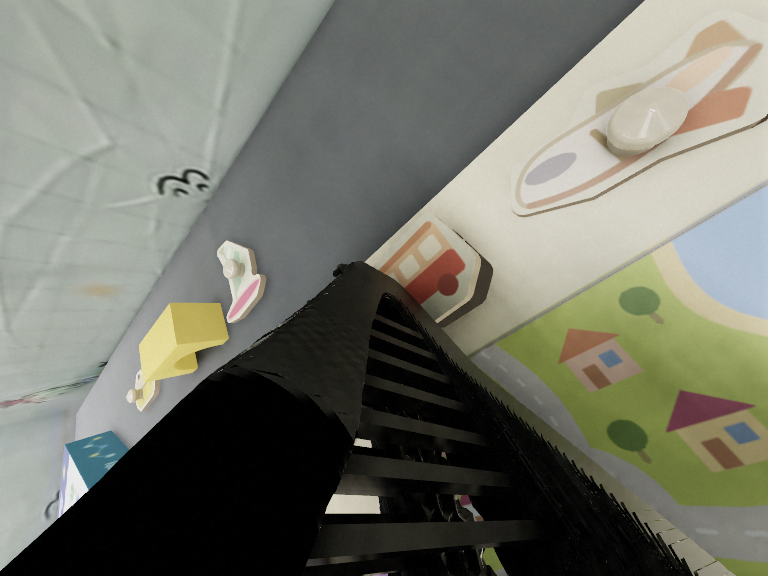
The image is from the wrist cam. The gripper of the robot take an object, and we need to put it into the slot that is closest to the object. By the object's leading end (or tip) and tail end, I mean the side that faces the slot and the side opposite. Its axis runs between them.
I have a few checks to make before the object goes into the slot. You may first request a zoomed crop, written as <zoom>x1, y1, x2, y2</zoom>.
<zoom>230, 140, 580, 490</zoom>
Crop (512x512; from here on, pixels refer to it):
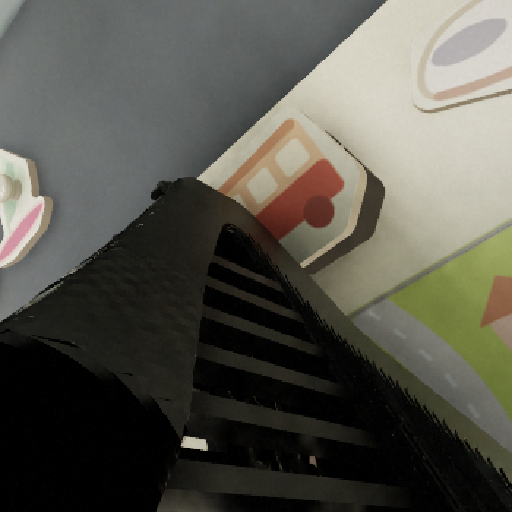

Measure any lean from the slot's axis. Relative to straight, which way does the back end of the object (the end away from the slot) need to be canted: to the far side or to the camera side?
Camera side

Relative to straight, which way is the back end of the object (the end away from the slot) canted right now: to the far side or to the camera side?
Far side

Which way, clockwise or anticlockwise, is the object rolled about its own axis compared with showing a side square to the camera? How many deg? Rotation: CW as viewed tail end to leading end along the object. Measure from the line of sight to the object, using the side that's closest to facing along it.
anticlockwise, 35°

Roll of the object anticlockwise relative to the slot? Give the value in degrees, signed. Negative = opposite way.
+1

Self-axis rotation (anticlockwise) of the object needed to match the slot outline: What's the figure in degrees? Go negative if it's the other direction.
-1

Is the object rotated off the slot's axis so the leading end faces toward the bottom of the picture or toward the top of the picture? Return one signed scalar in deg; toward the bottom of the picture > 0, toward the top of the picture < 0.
+1

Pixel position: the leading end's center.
(234, 243)

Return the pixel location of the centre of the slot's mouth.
(256, 244)

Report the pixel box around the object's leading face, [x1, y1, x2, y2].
[146, 118, 363, 341]

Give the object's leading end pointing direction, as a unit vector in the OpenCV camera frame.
[0.64, 0.07, 0.76]

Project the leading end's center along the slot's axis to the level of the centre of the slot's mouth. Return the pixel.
(254, 243)

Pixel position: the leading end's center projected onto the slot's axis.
(236, 244)
